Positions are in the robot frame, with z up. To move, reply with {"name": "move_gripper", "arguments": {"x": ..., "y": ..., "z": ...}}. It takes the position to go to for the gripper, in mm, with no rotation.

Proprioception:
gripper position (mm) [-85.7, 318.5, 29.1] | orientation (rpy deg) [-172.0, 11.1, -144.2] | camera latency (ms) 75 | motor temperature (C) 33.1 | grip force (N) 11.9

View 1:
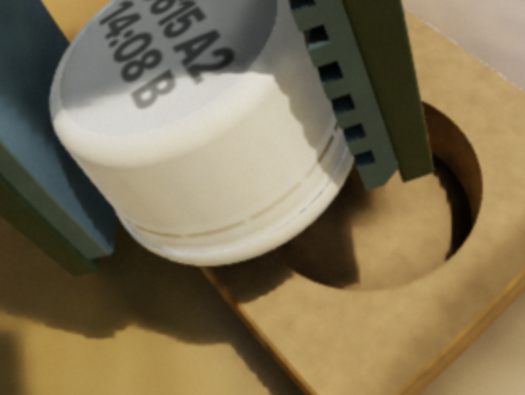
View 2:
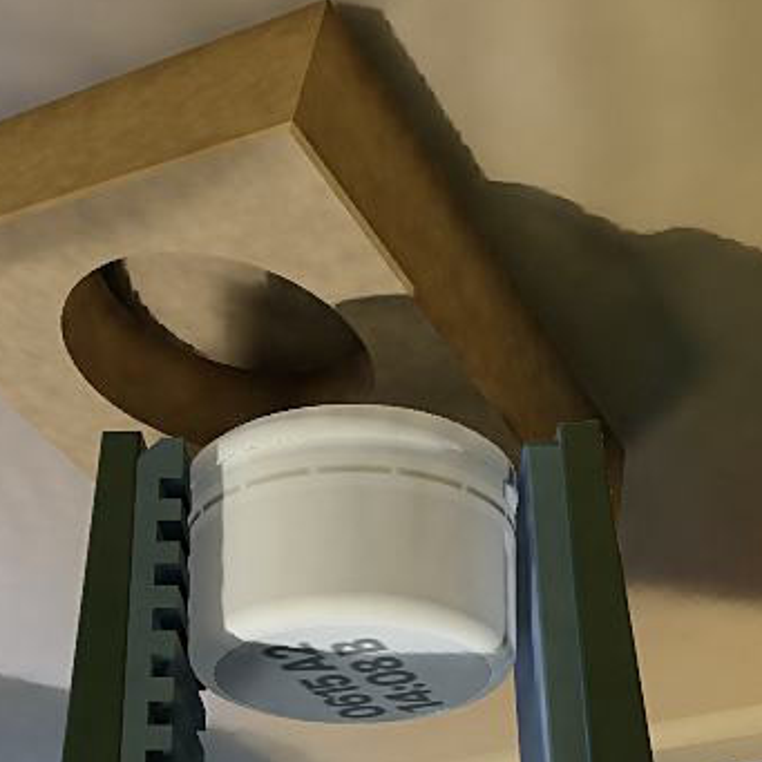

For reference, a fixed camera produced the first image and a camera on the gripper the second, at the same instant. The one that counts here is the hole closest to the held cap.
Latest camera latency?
75 ms

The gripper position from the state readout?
[-85.7, 318.5, 29.1]

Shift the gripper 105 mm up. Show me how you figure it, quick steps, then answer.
Now at [-85.7, 318.5, 29.1]
Move by [0.0, 0.0, 105.0]
x: -85.7 + 0.0 = -85.7
y: 318.5 + 0.0 = 318.5
z: 29.1 + 105.0 = 134.1
So: {"name": "move_gripper", "arguments": {"x": -85.7, "y": 318.5, "z": 134.1}}
